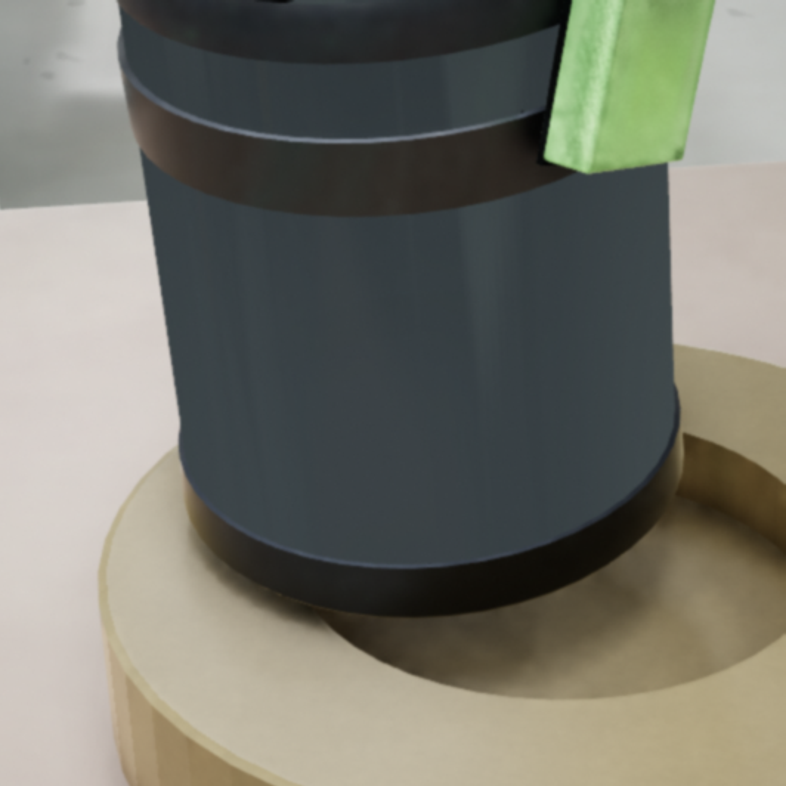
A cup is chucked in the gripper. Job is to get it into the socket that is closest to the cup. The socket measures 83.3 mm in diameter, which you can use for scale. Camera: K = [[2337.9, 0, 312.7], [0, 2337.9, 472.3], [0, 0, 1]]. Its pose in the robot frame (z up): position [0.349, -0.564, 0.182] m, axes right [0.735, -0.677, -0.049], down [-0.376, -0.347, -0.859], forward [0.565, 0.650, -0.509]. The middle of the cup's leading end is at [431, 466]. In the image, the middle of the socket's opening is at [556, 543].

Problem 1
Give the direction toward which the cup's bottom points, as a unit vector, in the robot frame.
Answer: [0.09, 0.02, -1.00]
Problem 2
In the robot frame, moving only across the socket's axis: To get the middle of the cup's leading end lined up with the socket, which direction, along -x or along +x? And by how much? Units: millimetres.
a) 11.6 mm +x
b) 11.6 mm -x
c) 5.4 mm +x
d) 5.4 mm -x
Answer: c
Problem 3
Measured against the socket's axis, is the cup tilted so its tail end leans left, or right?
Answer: left
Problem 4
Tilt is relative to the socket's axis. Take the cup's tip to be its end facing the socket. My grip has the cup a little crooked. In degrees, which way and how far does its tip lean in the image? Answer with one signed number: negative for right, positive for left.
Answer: -3°
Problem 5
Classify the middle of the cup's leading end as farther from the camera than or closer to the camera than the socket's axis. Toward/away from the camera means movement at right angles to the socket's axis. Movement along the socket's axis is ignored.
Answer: farther
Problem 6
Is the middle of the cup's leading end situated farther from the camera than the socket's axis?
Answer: yes
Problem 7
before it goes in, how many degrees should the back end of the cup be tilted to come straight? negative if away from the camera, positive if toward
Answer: -5°
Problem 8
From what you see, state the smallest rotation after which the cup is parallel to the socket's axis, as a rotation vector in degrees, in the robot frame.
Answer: [-1, 5, 0]
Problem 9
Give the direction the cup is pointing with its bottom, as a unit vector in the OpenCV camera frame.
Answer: [0.10, 0.81, 0.57]
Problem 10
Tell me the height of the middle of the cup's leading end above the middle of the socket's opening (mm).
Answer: 7.7
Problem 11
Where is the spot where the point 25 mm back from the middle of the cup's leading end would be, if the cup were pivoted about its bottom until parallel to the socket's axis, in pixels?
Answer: [427, 328]
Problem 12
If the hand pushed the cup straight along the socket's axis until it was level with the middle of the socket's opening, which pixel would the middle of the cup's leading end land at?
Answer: [432, 506]
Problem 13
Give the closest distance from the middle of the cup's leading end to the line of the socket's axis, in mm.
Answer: 23.0
